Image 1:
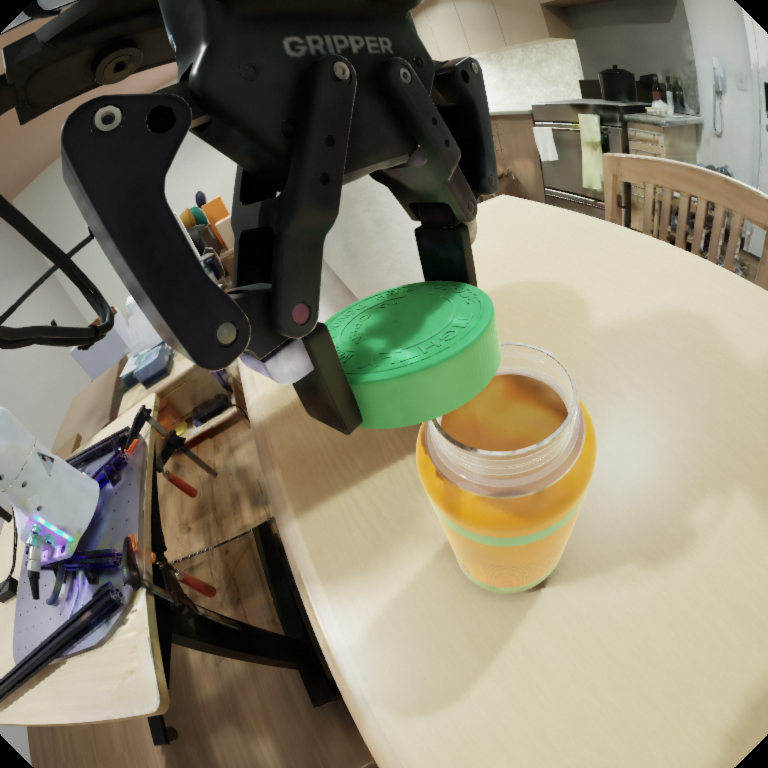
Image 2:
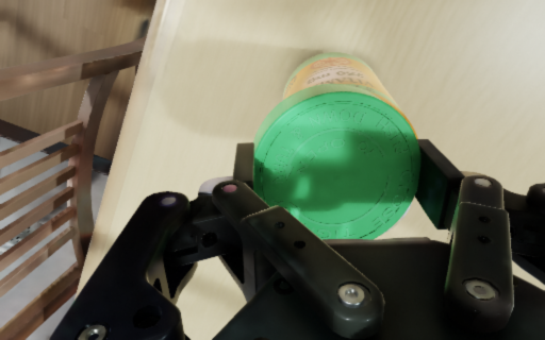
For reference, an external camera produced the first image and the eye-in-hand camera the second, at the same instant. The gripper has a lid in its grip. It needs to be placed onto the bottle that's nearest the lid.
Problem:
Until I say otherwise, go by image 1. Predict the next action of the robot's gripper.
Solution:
Swing the lid's rear end 8° towards the camera, pivoting on its leading end. Move the lid 33 mm right and 5 mm towards the camera. Then push it straight on.

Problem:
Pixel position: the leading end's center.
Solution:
(407,362)

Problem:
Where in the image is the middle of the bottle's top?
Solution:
(502,390)

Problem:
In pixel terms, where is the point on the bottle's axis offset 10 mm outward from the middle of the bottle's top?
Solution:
(500,372)

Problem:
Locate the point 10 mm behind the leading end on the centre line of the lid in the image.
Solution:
(400,340)

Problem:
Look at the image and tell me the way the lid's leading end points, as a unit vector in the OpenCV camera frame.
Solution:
[0.29, 0.78, 0.55]

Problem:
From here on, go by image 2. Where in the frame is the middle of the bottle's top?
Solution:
(354,196)

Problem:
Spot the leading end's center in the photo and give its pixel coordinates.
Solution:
(328,162)

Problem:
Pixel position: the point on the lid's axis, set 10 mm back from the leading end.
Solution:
(332,171)

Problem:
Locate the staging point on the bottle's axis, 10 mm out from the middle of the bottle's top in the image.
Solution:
(357,206)

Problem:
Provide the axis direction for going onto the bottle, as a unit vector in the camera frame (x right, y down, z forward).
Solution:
[0.06, -0.44, 0.89]

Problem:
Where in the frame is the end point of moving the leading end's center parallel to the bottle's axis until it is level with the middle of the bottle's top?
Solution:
(325,144)

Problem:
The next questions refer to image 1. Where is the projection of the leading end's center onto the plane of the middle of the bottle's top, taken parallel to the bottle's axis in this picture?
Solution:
(420,399)
